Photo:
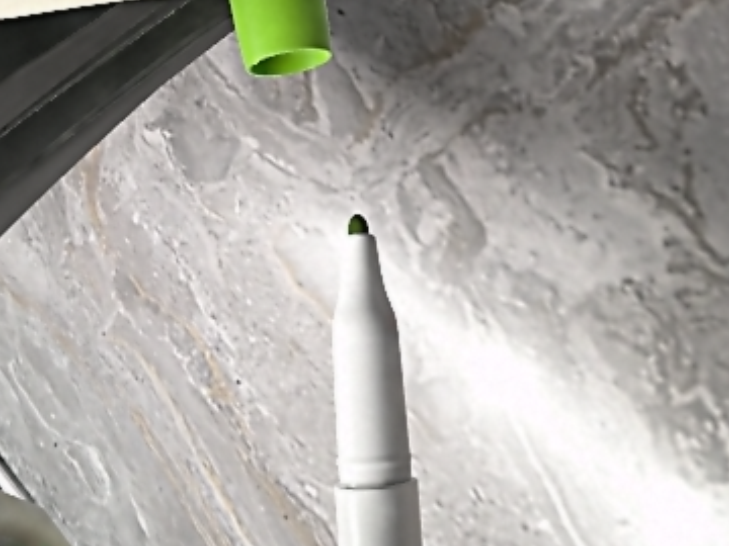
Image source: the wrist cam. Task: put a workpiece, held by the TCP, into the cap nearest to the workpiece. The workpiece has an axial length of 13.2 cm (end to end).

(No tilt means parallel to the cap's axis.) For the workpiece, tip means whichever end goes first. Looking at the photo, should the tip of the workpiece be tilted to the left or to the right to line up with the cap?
To the left.

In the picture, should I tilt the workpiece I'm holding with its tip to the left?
Yes

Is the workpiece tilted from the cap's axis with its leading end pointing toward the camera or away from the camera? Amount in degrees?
Away, 4.1 degrees

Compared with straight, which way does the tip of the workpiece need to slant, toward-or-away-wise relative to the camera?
Toward the camera
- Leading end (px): (357, 213)
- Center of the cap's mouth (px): (289, 63)
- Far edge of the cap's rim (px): (292, 72)
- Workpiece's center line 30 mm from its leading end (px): (374, 462)
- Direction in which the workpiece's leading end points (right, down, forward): [-0.07, -0.99, 0.10]
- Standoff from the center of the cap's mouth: 20.2 mm
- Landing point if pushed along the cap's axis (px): (325, 55)
